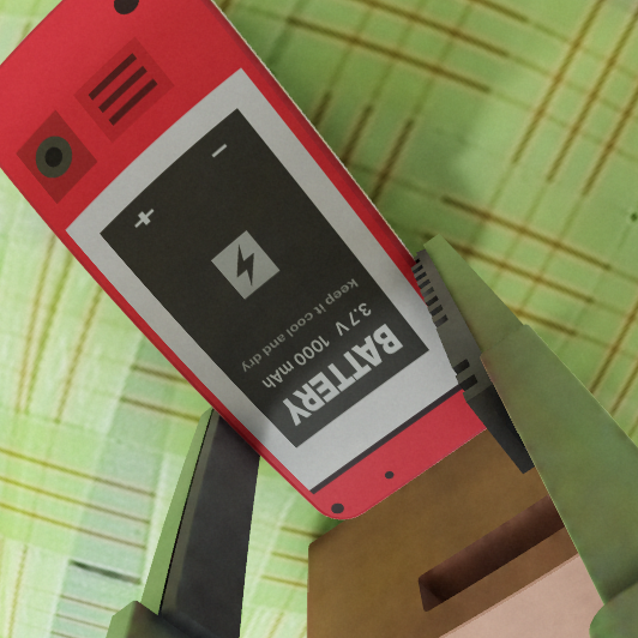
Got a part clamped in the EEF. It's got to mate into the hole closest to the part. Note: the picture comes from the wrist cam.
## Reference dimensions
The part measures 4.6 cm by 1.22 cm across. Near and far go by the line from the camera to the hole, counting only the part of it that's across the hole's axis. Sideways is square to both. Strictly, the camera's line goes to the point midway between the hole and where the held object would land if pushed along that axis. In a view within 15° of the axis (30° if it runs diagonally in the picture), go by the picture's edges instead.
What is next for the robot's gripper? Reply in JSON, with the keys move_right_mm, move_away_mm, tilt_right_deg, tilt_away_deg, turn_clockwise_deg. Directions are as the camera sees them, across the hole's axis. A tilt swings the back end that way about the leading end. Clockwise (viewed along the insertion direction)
{"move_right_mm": 0.0, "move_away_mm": 0.2, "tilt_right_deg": 0, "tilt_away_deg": 0, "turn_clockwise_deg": 1}
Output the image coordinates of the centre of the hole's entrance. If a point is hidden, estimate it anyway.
(500, 545)
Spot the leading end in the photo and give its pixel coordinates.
(422, 457)
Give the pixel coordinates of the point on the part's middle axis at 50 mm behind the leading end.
(262, 272)
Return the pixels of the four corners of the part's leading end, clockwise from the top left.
(346, 493), (495, 389), (510, 415), (348, 526)
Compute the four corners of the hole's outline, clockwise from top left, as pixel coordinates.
(417, 577), (574, 476), (593, 507), (424, 613)
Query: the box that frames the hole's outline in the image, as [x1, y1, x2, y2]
[417, 476, 593, 613]
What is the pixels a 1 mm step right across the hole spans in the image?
4.2
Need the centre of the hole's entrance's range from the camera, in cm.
14.8 cm
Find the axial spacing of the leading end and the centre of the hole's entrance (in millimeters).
32 mm
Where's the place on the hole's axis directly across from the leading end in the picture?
(422, 456)
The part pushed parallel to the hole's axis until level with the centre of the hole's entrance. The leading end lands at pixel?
(500, 546)
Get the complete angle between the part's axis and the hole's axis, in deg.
0°
